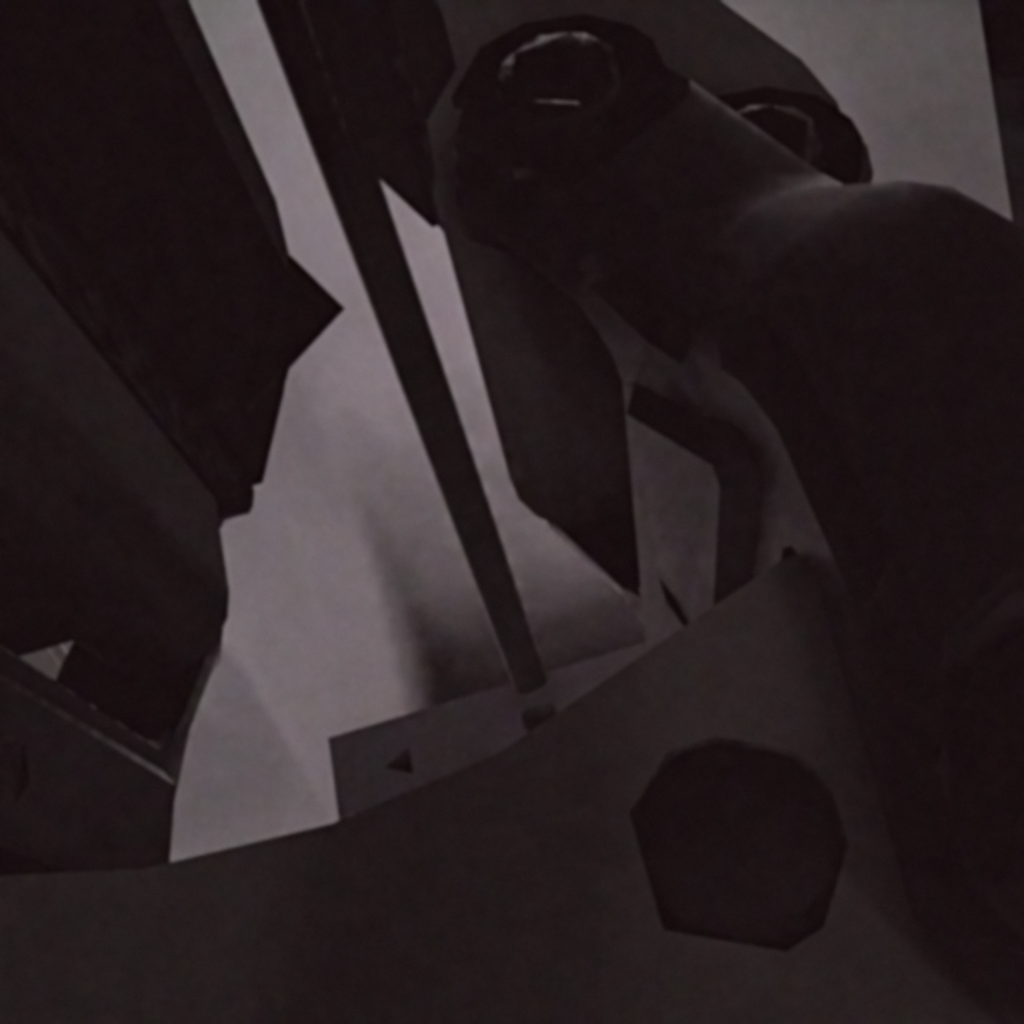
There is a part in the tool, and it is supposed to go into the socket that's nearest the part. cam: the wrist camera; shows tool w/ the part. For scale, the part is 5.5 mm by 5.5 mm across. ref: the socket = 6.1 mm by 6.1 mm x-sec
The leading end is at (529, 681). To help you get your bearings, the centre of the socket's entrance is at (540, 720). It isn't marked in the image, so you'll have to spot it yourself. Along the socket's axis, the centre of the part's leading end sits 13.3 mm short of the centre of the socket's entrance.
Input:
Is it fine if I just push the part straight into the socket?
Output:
No. Roll the part 6.5° clockwise, as seen from its tail end. Then slide it straight in.
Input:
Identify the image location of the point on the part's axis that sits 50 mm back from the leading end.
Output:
(461, 487)
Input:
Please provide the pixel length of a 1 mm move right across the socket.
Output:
5.9
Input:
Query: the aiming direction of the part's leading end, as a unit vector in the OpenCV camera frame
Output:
[0.19, 0.61, 0.77]
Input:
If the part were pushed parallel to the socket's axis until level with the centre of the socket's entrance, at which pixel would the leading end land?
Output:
(543, 720)
